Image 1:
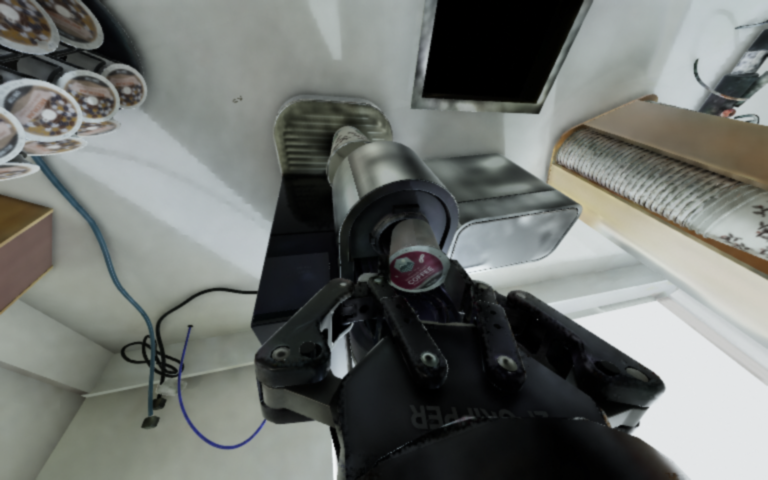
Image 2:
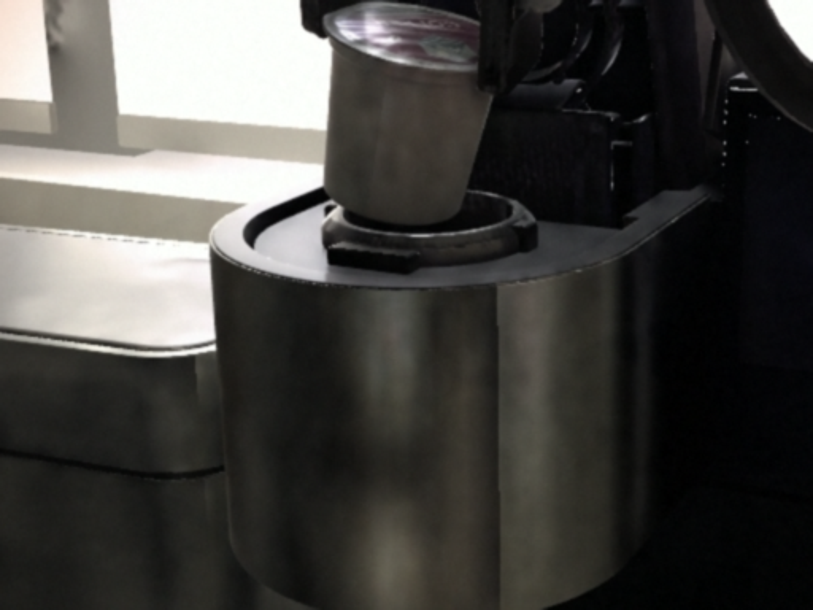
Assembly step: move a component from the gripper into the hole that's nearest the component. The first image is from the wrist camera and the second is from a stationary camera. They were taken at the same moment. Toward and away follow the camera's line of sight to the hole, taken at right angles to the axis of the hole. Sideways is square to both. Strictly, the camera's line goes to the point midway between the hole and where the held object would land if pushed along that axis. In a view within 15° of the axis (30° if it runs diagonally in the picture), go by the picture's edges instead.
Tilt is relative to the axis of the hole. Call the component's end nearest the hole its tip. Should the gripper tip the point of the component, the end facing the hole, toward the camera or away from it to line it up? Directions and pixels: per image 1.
Toward the camera
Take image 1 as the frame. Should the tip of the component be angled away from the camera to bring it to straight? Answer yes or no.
no
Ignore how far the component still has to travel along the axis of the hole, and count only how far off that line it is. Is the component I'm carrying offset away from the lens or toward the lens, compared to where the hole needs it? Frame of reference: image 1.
It's offset toward the lens.
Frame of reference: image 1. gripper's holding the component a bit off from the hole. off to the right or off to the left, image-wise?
to the right
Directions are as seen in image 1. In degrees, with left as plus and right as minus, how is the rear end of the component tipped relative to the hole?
+11°
